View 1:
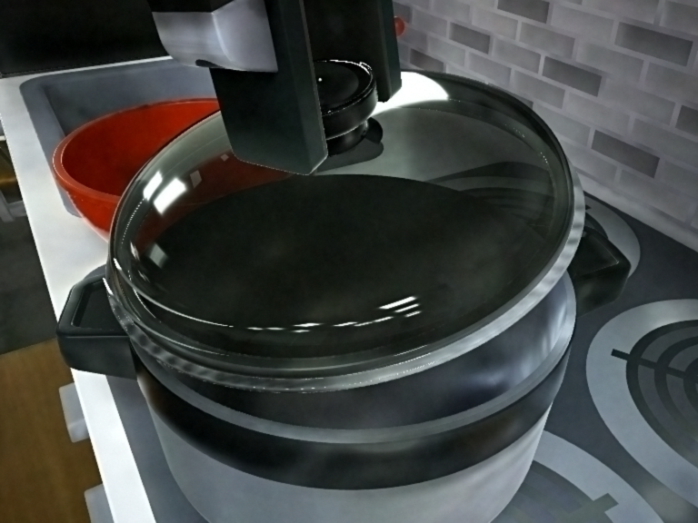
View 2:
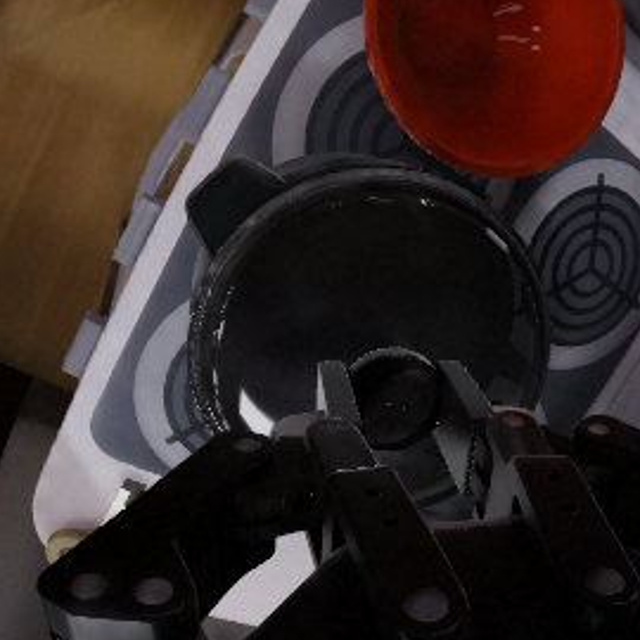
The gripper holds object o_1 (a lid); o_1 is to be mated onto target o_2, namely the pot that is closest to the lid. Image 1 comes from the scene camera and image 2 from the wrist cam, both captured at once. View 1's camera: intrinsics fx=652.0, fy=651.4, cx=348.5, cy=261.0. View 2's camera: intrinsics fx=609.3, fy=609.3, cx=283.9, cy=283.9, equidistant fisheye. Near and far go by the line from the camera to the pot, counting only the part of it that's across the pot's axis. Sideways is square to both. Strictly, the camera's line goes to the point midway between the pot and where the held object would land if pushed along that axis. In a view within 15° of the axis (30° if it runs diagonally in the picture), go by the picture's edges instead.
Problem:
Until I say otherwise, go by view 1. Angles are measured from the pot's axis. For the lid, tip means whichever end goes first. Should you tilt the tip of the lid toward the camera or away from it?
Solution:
toward
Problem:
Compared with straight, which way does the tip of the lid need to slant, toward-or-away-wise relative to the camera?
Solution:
Toward the camera
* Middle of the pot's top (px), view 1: (343, 270)
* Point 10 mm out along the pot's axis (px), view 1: (343, 239)
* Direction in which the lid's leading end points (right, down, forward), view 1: [0.17, 0.76, 0.63]
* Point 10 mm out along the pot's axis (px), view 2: (369, 347)
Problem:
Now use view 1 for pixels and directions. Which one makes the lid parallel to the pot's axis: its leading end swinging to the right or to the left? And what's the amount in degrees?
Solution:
10° left
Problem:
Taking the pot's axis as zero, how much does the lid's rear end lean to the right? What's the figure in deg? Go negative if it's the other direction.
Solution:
-10
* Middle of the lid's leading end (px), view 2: (375, 356)
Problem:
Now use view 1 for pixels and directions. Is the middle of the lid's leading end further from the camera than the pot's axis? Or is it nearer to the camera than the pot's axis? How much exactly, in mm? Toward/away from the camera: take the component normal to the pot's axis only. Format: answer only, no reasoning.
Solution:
0.3 mm nearer
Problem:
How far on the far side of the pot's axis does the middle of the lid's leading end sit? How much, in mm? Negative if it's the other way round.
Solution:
-0.3
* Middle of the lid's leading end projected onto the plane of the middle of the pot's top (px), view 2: (358, 333)
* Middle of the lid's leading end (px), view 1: (338, 211)
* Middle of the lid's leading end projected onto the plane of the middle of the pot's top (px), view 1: (338, 271)
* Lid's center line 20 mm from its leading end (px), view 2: (384, 382)
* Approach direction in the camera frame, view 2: [-0.18, -0.34, 0.92]
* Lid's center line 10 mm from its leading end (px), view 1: (331, 179)
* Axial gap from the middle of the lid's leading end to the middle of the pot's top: 18.9 mm
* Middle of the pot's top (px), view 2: (360, 335)
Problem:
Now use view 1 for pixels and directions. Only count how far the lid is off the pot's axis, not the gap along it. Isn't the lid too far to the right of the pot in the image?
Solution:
No
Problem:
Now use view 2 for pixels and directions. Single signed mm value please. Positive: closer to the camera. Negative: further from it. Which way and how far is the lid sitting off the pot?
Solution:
1.3
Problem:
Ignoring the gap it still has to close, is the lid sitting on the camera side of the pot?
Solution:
Yes
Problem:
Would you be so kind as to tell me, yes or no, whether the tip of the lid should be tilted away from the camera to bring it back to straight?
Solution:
No
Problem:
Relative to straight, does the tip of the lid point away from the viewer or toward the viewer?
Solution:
away
